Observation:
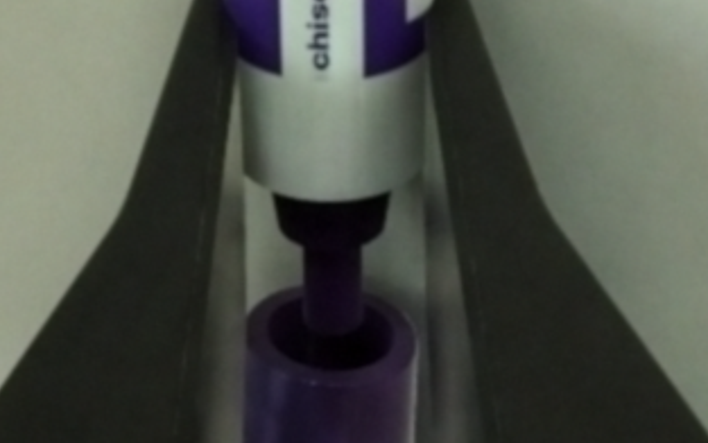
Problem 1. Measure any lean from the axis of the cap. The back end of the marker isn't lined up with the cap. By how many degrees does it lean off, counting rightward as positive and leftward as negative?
-6°

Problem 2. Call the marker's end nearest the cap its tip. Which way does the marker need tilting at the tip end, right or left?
Left

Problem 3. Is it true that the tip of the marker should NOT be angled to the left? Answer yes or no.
no

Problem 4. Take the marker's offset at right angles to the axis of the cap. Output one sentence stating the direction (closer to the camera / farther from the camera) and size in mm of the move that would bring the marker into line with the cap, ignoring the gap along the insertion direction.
Move it 2.3 mm farther from the camera.

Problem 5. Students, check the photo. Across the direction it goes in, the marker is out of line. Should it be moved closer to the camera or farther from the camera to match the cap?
Farther
